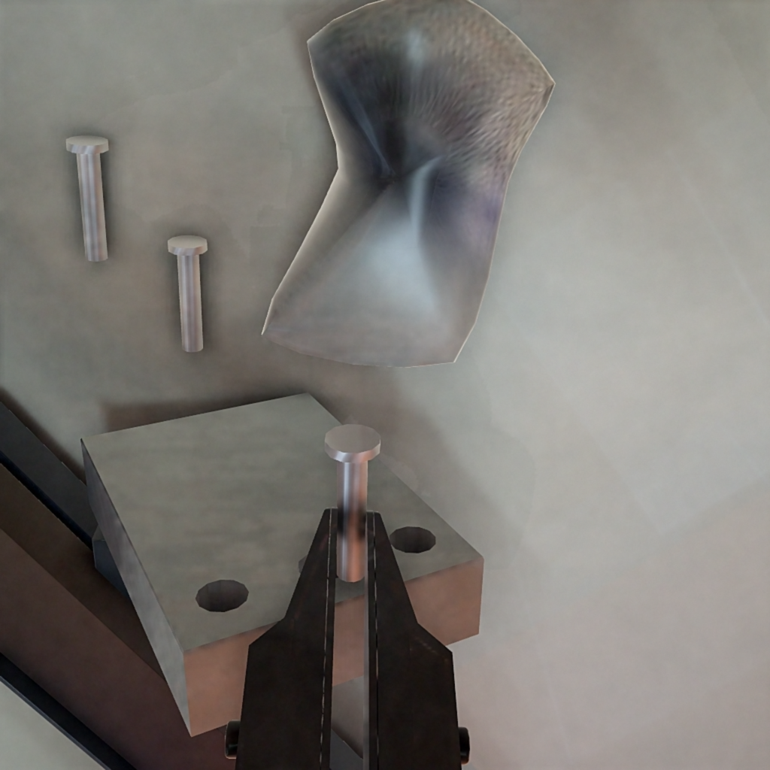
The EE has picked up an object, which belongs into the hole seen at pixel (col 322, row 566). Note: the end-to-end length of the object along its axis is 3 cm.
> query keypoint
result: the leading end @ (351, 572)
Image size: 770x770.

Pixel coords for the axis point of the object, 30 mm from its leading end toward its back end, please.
(352, 438)

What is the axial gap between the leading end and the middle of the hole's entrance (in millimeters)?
2.4 mm

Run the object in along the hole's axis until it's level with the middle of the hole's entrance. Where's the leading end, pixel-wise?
(351, 583)

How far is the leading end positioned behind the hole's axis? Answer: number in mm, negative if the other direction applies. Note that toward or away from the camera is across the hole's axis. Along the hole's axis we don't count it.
-5.7

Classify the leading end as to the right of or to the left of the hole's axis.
Right

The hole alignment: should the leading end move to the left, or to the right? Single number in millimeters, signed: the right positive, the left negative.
-5.6

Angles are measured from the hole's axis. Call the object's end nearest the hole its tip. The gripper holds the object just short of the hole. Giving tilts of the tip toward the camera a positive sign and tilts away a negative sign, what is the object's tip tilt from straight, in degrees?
-4°
